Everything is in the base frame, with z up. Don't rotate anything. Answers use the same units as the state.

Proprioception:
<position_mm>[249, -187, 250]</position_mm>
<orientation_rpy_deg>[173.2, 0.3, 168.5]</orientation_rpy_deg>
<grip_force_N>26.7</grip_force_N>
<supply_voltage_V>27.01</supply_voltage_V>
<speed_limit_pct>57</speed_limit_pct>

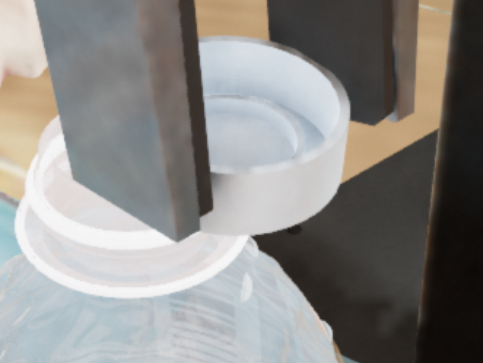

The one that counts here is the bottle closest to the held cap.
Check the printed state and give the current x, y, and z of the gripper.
[249, -187, 250]

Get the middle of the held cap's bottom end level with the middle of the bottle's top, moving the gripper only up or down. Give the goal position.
[249, -187, 245]

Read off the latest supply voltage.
27.01 V

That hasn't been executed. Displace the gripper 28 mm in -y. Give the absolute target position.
[249, -215, 250]
